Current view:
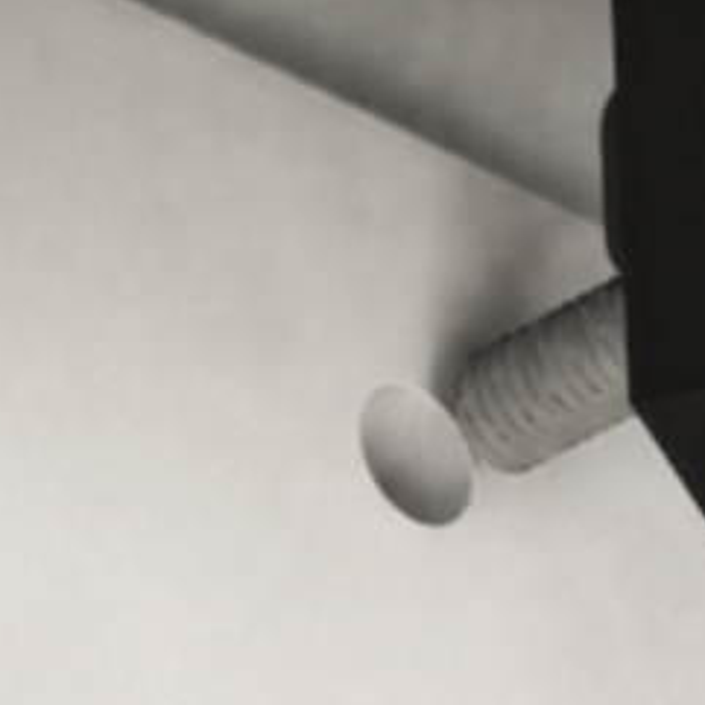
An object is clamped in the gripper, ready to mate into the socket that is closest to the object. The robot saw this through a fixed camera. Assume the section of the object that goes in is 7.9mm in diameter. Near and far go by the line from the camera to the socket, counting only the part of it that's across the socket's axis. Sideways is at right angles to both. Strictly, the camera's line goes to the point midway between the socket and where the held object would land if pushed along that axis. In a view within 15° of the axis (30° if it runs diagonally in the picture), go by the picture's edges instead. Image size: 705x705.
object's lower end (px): (496,413)
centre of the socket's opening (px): (418,453)
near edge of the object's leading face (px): (461,433)
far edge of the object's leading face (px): (530,394)
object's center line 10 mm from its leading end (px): (614,351)
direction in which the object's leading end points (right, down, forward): [-0.70, 0.33, 0.64]
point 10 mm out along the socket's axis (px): (530,392)
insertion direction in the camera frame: [-0.66, 0.33, 0.67]
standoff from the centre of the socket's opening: 2.4 mm
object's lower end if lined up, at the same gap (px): (444,439)
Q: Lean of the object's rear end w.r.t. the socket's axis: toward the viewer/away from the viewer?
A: away
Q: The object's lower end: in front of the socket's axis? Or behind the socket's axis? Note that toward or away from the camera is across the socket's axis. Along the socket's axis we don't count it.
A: behind
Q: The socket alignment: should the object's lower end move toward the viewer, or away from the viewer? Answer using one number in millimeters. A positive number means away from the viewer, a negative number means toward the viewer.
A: -5.4
